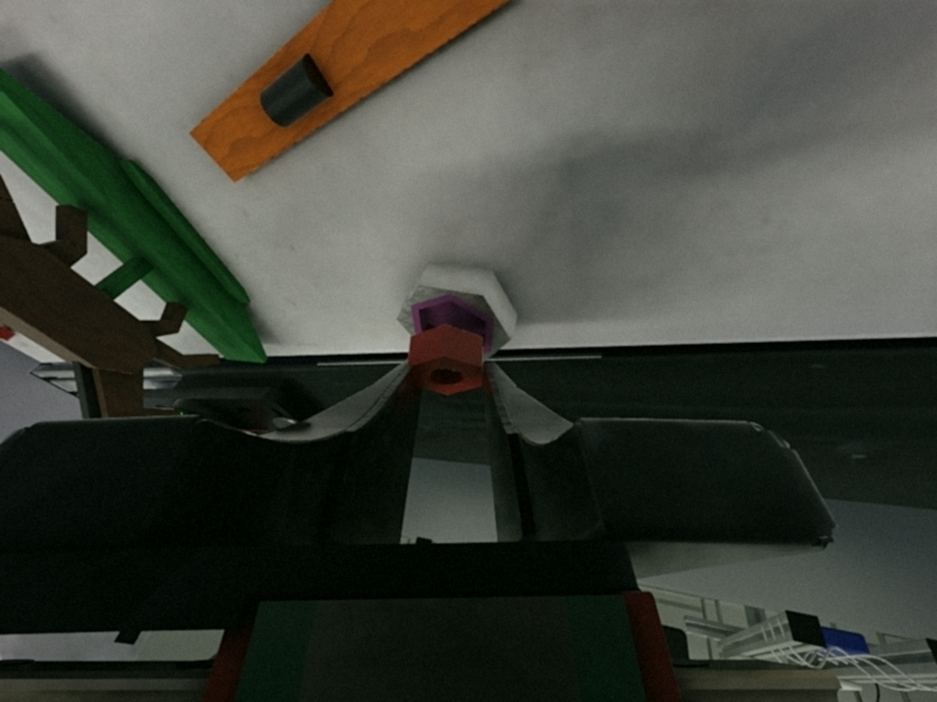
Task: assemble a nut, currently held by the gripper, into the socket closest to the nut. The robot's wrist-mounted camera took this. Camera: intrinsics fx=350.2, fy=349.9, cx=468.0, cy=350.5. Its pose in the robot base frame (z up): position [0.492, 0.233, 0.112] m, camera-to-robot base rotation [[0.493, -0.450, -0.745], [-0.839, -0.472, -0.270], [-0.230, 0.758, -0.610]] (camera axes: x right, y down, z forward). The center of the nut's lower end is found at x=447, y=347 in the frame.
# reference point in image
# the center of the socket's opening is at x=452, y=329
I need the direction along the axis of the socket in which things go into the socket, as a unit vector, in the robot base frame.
[0.00, 0.00, -1.00]
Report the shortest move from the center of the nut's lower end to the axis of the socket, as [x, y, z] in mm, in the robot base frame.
[-0.8, 0.4, 0.0]
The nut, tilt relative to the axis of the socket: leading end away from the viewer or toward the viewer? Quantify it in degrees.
Toward, 4°
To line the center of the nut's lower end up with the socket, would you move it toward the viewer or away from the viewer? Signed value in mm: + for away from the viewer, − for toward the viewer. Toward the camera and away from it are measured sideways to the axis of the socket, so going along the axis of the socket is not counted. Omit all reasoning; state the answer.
0.7
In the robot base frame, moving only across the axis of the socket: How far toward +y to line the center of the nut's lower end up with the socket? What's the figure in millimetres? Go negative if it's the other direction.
0.4
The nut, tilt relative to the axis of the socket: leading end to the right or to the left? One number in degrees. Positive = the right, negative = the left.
-15
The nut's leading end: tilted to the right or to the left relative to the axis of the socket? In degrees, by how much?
Left, 15°
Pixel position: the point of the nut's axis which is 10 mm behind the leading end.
x=446, y=368
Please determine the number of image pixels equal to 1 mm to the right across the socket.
2.3
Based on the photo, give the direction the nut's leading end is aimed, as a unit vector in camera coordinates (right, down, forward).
[0.00, -0.85, 0.52]
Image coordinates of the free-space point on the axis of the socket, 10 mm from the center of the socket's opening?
x=445, y=346
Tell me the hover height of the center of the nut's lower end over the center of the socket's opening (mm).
10.6 mm
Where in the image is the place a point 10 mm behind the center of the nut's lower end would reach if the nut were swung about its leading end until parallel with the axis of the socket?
x=440, y=366
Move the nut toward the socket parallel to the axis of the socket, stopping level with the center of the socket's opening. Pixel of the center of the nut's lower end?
x=453, y=328
